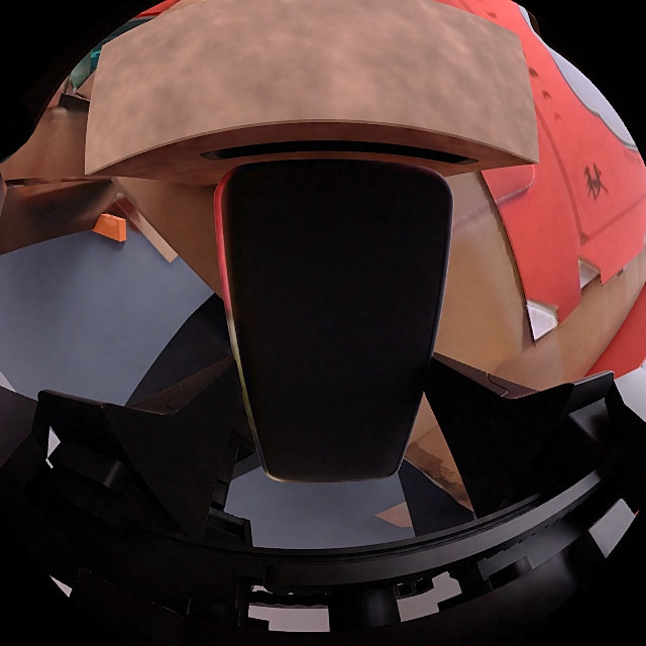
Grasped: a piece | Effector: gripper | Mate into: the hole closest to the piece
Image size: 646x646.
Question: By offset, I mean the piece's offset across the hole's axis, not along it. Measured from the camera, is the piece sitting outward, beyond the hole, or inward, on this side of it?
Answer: Outward
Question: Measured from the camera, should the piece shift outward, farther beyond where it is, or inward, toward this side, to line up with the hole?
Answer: Inward
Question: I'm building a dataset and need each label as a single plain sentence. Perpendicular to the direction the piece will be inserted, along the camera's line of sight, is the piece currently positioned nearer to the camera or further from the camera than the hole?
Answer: It is positioned further from the camera.
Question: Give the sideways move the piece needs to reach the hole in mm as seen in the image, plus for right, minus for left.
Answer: +2.9 mm
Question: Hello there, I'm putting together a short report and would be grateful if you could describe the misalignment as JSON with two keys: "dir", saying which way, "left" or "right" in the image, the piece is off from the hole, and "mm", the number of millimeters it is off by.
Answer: {"dir": "left", "mm": 2.9}
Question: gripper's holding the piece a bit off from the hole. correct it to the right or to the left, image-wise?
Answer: to the right
